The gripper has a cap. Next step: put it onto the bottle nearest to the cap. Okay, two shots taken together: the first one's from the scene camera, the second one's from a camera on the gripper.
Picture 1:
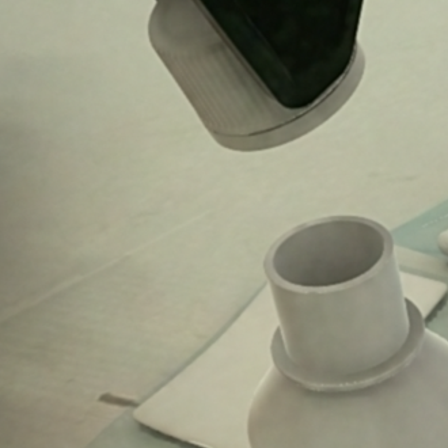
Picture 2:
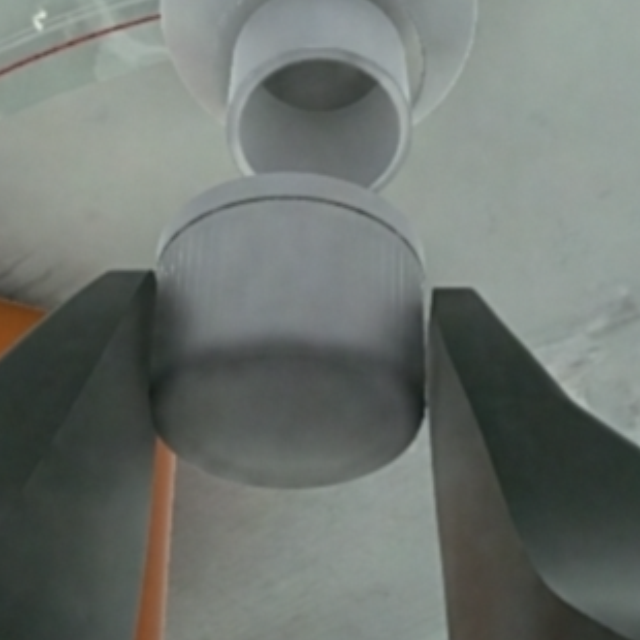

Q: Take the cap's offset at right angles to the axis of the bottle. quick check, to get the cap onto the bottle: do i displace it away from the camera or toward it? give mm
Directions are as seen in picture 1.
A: toward the camera, 3 mm
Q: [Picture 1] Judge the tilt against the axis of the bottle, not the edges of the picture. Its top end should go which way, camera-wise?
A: Away from the camera.
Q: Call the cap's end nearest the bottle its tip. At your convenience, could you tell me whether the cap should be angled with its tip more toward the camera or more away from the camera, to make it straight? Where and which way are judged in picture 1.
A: Toward
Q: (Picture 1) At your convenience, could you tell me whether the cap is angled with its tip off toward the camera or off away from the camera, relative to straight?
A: Away
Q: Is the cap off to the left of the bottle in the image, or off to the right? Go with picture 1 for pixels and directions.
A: It's off to the left.
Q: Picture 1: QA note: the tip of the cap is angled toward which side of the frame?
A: Right
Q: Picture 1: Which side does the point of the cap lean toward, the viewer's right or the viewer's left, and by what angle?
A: The viewer's right, 16.1°
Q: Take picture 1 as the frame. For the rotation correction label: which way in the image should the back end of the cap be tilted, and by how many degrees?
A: Right, 16.1°
